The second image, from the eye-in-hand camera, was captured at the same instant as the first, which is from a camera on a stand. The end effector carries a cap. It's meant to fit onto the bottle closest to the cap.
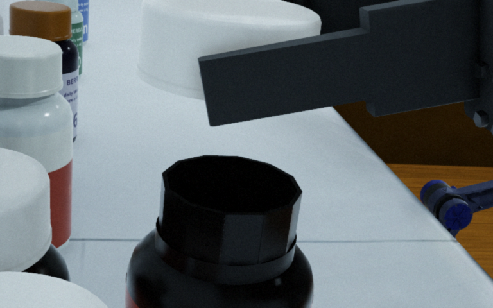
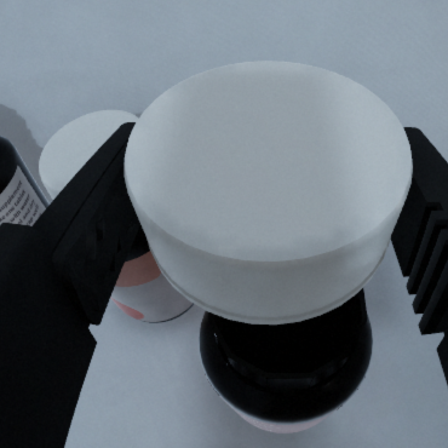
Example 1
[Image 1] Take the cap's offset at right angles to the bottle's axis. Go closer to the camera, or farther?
Farther.

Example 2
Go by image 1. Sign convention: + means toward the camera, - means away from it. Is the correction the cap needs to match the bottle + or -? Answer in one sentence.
The correction is -.

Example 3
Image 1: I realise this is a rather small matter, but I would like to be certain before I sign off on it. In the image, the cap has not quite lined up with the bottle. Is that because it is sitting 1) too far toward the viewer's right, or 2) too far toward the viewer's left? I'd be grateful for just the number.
2

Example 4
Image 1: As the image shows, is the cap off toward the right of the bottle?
No
